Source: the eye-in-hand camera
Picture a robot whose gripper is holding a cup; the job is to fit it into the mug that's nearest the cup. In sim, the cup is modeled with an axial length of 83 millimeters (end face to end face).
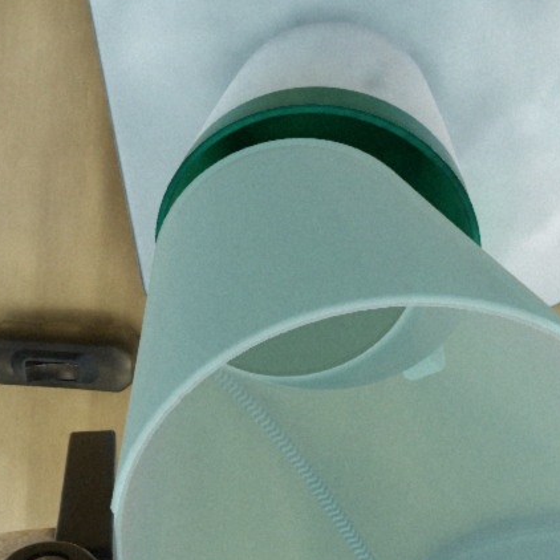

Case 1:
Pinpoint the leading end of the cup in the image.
[289, 263]

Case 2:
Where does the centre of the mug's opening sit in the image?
[310, 257]

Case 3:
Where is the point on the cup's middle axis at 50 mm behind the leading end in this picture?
[337, 401]

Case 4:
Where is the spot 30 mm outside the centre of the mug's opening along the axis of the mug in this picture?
[302, 323]

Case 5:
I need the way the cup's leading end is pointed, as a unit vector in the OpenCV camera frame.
[0.02, -0.39, 0.92]

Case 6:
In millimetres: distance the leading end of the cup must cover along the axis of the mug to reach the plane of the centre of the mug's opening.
17.4 mm

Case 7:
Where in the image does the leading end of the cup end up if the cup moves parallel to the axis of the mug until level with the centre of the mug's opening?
[295, 228]

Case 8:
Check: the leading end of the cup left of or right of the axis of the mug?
Left

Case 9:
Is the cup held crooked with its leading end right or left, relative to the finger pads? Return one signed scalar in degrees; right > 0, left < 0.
0

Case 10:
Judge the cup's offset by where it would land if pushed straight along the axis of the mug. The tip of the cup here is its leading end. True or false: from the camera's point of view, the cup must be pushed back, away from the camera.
True

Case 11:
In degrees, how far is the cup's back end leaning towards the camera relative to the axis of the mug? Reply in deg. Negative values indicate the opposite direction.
2

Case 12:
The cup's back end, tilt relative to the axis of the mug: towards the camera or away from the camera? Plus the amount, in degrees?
Towards, 2 deg
